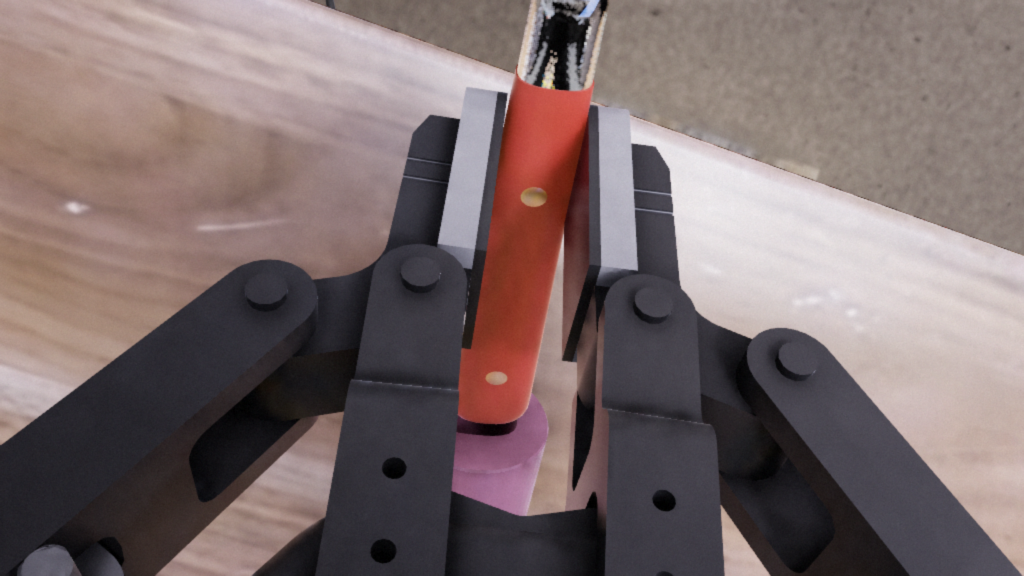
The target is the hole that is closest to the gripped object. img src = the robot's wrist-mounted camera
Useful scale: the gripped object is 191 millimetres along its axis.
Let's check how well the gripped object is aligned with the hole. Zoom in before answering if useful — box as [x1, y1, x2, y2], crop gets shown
[310, 200, 680, 570]
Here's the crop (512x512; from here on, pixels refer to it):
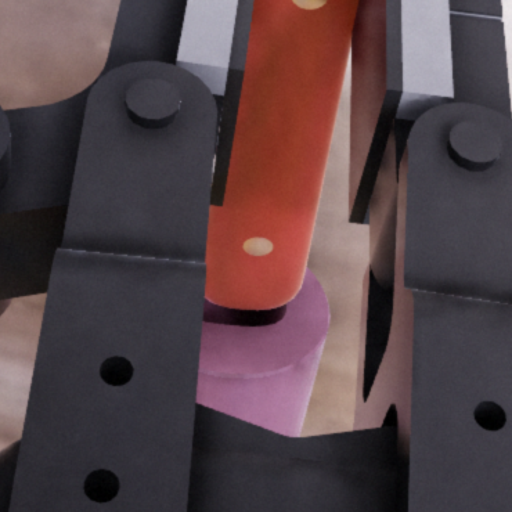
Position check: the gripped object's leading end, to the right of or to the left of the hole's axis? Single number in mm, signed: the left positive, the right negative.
-2
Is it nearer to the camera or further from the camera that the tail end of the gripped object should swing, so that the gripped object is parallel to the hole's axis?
Further
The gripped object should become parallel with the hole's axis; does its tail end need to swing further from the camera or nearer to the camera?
Further
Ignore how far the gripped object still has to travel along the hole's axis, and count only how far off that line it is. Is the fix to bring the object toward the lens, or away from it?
Away from the lens, 5 mm.
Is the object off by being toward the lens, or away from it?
Toward the lens, 5 mm.
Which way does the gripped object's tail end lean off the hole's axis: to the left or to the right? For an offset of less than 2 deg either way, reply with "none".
none
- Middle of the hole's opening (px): [229, 298]
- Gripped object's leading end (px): [242, 294]
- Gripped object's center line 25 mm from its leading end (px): [264, 193]
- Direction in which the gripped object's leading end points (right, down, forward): [-0.14, 0.68, 0.72]
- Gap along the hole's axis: 6 mm
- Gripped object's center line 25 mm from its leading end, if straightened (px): [268, 170]
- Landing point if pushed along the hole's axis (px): [236, 323]
